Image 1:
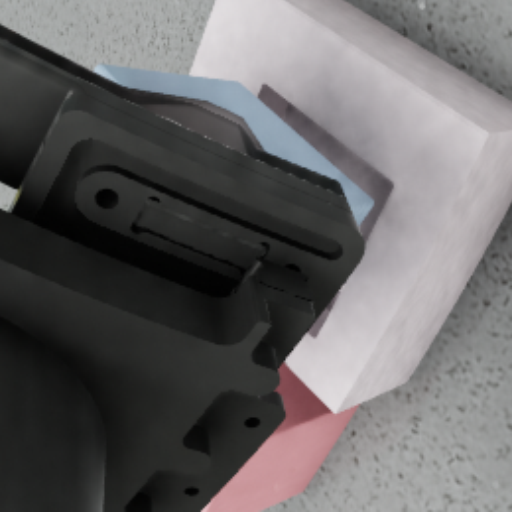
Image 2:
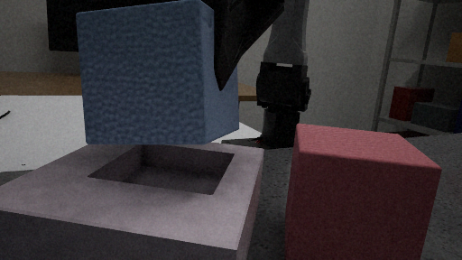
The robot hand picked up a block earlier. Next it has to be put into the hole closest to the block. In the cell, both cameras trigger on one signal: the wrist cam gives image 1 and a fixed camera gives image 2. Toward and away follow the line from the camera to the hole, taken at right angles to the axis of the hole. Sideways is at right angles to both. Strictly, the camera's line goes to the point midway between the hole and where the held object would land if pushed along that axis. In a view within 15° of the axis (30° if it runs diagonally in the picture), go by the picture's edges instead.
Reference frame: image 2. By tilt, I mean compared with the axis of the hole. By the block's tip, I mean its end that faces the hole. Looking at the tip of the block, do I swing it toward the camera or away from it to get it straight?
Away
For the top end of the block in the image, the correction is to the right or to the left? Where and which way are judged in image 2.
right
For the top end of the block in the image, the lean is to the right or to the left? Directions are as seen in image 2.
left
